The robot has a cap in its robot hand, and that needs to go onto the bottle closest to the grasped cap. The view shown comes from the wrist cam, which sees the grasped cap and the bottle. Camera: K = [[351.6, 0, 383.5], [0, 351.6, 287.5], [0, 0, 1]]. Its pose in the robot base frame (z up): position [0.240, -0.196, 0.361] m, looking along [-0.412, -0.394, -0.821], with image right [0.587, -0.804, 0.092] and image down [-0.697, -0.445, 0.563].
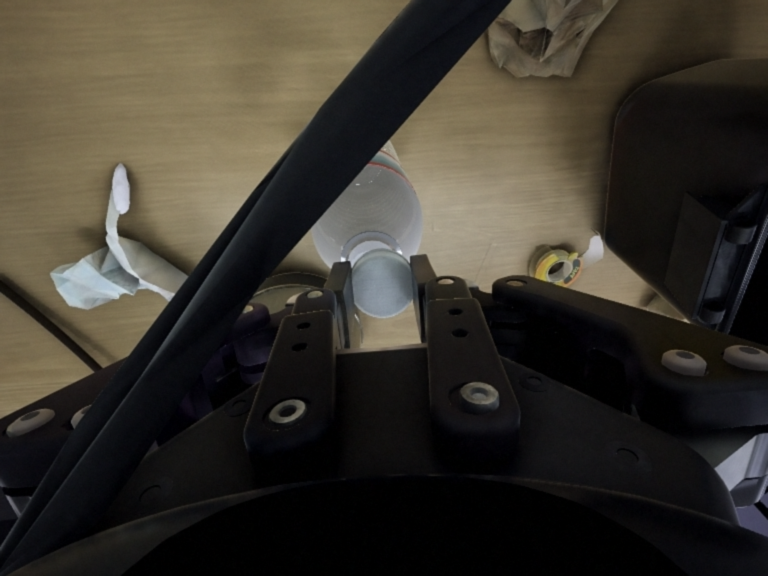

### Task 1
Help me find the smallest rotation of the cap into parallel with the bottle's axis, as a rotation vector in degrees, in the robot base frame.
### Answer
[12, -9, 0]
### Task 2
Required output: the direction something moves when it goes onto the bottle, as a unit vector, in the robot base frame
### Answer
[0.00, 0.00, -1.00]
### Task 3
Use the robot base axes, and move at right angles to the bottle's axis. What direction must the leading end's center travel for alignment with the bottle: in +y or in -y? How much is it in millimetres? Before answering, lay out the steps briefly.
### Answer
Move right ≈ -3.4 mm, along [0.68, -0.74, 0.00]
Move away from the camera ≈ -1.2 mm, along [-0.74, -0.68, 0.00]
y: -3.4 × -0.74 + -1.2 × -0.68 = 3.3 mm
Final answer: +y, 3.3 mm
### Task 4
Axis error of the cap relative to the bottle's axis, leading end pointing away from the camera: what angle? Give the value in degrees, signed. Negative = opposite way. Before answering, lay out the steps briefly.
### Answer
If it were straight, the cap would be seen about 33° from end-on
It's seen about 18° from end-on
Its rear end leans 33 - 18 = 15° towards the camera, so its leading end points away from the camera
Final answer: 15
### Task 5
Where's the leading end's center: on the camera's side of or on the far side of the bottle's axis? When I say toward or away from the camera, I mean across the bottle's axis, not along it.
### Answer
Far side
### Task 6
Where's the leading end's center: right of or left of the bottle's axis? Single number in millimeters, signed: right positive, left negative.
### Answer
3.4
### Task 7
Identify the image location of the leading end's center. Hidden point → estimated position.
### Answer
(382,279)
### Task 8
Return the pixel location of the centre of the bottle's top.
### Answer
(373,272)
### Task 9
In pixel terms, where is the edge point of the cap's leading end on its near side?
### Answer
(378,248)
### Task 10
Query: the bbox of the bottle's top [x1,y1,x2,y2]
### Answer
[348, 250, 397, 292]
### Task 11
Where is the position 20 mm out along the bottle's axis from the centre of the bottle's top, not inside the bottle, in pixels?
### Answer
(376,298)
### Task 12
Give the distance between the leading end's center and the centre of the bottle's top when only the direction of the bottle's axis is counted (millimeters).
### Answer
5.3 mm
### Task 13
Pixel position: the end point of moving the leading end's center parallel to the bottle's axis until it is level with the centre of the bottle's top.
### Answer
(381,273)
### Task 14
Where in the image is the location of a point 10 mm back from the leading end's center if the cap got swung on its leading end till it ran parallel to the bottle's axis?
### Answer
(384,292)
